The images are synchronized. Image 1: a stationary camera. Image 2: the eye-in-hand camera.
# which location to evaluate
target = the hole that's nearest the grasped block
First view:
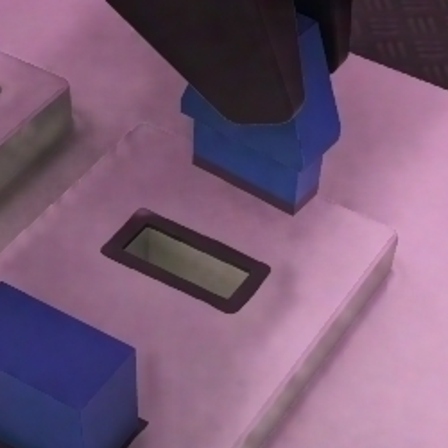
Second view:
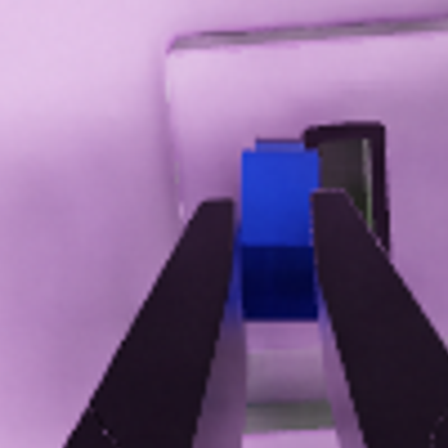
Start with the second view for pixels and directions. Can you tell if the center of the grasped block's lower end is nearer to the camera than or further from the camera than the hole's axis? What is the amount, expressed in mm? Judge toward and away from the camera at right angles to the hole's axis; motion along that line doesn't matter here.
nearer, 5.7 mm
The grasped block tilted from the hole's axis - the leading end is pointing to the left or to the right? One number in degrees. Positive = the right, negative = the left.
0
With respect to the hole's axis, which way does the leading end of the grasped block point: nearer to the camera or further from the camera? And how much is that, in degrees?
0°
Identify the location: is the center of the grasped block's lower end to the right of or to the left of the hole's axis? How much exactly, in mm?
left, 9.8 mm
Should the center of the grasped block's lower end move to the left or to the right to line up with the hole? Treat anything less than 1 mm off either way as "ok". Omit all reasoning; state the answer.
right
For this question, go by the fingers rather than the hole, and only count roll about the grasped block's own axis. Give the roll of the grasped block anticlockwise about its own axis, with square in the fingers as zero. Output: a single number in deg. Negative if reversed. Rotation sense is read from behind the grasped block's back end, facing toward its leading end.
-5
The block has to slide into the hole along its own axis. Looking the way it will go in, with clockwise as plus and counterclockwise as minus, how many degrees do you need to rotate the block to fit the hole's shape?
-5°
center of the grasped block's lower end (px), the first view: (254, 178)
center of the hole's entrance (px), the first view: (186, 259)
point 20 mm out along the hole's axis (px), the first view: (189, 155)
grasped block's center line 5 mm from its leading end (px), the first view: (256, 151)
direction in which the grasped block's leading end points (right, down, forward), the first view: [-0.04, 0.60, 0.80]
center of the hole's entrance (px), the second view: (347, 202)
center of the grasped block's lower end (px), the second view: (278, 201)
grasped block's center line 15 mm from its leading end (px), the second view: (278, 245)
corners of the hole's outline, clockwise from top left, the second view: (318, 141), (369, 138), (375, 259), (326, 263)
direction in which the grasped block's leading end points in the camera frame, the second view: [-0.02, -0.35, 0.94]
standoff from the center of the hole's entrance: 11.5 mm
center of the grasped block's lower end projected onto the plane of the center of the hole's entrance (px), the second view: (277, 173)
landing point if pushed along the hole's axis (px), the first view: (248, 235)
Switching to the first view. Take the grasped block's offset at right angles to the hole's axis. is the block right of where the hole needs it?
yes
